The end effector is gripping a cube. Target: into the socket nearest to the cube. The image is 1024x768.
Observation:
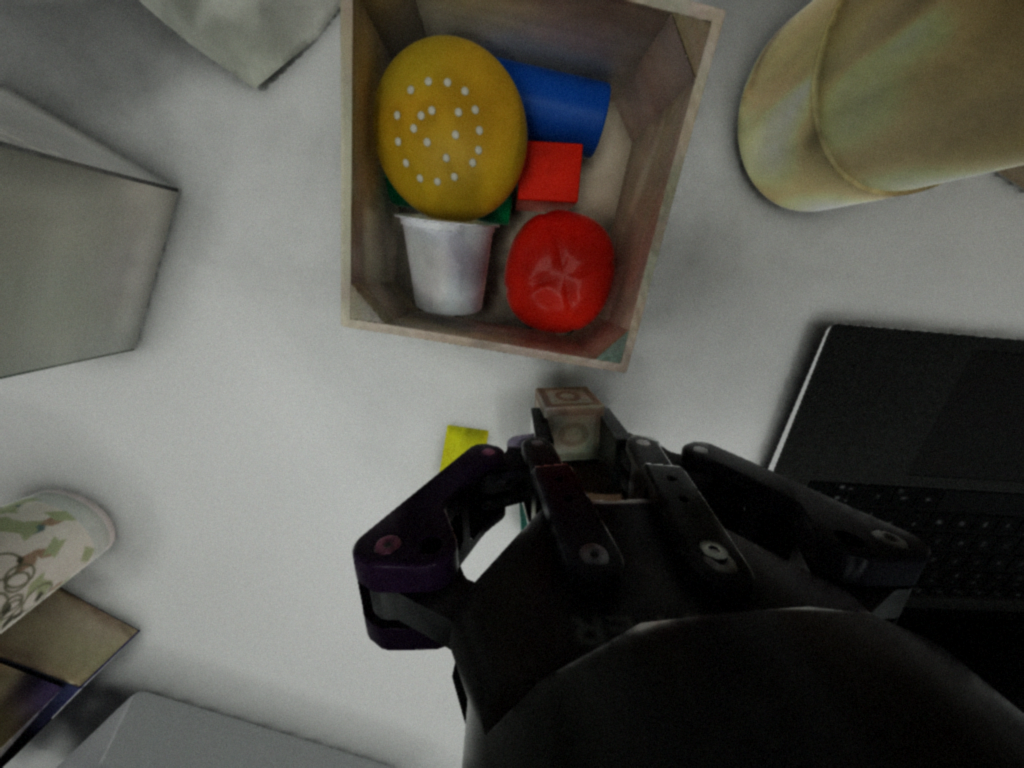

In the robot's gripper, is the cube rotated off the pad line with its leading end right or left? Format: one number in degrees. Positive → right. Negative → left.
0

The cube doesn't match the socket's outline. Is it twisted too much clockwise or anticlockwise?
anticlockwise

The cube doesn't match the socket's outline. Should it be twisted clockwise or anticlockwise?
clockwise

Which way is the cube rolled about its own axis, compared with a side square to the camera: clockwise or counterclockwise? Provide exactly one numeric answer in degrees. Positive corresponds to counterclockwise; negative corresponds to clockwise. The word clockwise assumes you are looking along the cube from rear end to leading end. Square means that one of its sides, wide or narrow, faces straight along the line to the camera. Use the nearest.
15

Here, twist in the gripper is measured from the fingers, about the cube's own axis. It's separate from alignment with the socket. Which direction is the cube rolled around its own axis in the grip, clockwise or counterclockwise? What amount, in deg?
Counterclockwise, 5°

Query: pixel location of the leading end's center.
[565, 446]

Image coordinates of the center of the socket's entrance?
[592, 451]

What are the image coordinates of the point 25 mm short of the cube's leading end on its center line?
[567, 403]

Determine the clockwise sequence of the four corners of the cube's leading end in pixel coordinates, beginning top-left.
[534, 435], [583, 432], [600, 459], [543, 462]

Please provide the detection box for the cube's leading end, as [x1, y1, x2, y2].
[534, 432, 600, 462]

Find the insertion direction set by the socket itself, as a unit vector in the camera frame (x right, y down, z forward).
[0.00, 0.95, 0.32]

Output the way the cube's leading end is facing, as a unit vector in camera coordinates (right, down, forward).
[0.01, 0.95, 0.32]

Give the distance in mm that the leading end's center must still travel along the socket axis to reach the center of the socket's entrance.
2.4 mm

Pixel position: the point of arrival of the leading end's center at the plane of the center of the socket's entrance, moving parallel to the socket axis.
[564, 450]

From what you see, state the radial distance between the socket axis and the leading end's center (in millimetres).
14.6 mm
